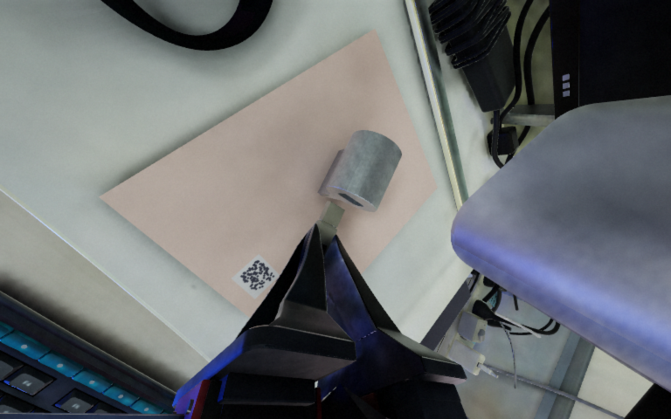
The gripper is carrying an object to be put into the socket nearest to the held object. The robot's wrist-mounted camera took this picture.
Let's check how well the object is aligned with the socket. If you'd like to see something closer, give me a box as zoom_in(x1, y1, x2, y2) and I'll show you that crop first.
zoom_in(280, 160, 380, 260)
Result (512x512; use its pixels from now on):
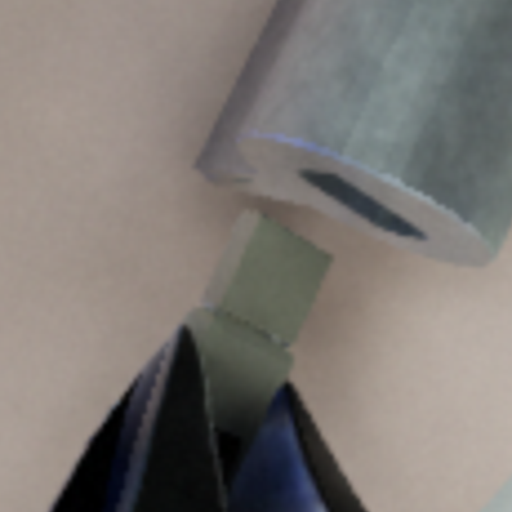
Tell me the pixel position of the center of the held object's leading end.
(288, 233)
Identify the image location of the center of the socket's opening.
(362, 205)
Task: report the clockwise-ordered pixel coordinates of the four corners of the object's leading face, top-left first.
(241, 209), (262, 212), (335, 256), (313, 252)
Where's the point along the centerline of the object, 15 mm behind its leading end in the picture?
(235, 348)
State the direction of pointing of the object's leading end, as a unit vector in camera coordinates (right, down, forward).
[0.41, -0.90, 0.14]
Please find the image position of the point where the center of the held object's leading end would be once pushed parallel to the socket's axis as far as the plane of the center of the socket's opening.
(313, 181)
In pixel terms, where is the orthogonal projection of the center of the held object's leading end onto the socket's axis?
(338, 256)
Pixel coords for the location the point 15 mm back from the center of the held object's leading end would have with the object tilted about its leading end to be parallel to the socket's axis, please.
(233, 347)
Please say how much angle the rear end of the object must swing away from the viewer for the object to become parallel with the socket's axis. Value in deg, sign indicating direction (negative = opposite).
0.7
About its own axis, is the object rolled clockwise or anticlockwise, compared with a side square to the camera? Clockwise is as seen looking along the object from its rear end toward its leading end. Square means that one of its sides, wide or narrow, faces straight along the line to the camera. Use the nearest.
clockwise
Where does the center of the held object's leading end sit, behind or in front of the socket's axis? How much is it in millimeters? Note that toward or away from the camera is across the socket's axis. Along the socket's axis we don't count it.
Hard to tell from this view: probably between 9.0 mm in front and 2.0 mm behind. I'd look again from closer, or from another side.
